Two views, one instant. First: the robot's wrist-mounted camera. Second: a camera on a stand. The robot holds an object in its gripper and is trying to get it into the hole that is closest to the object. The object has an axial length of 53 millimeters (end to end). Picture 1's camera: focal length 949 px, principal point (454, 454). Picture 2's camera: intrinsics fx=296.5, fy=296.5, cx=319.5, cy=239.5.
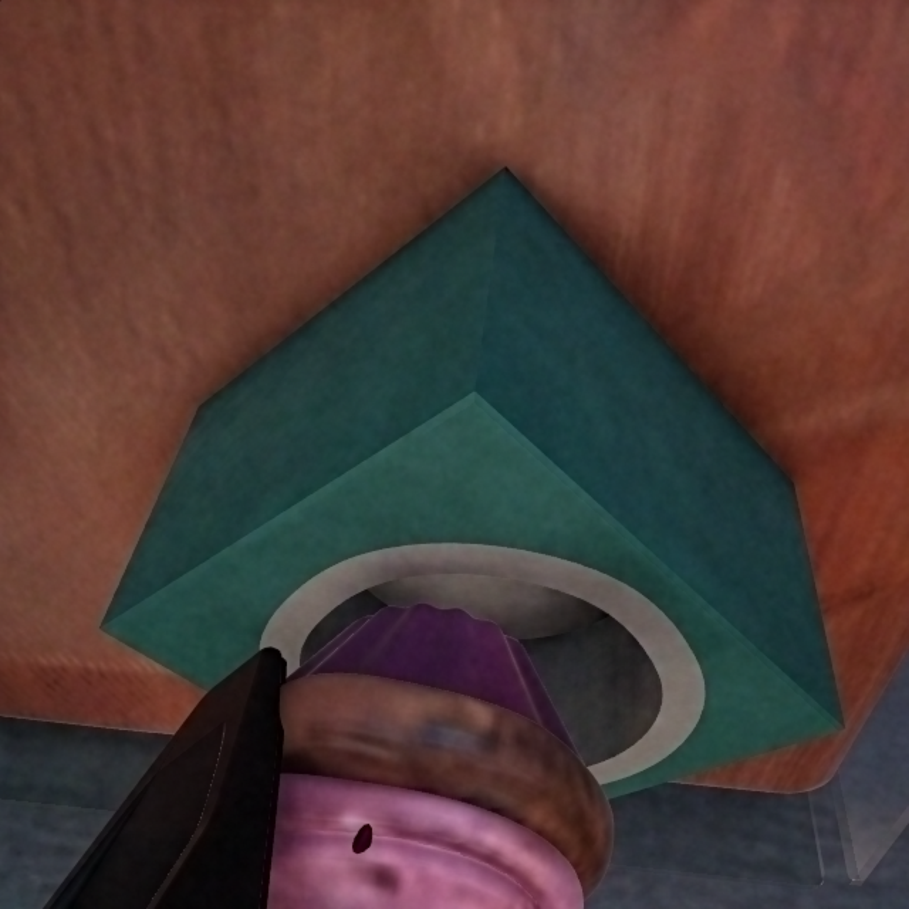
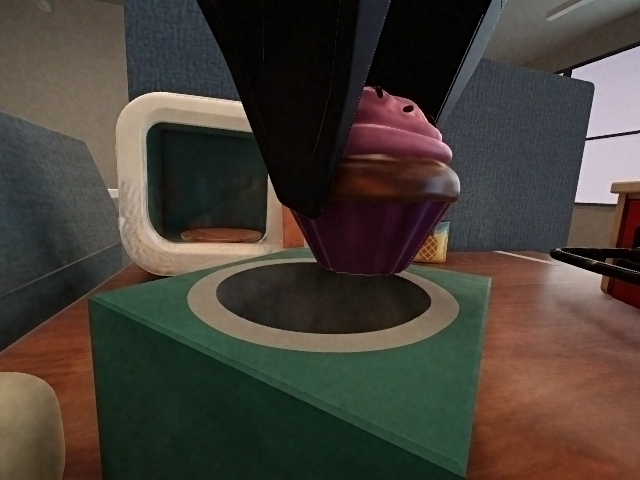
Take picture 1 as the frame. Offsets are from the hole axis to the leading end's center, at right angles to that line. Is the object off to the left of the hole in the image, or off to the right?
It's off to the left.

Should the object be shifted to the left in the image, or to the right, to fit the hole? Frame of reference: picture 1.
It should be shifted to the right.

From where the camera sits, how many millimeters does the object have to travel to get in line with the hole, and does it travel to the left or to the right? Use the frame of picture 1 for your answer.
6.7 mm, to the right

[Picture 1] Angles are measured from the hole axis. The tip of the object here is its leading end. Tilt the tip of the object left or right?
Left

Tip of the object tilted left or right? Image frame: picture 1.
Right

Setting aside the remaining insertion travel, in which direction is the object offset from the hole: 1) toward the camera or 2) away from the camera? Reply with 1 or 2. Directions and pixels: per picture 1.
1

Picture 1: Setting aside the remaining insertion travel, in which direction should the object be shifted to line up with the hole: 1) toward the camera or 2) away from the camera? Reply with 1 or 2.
2
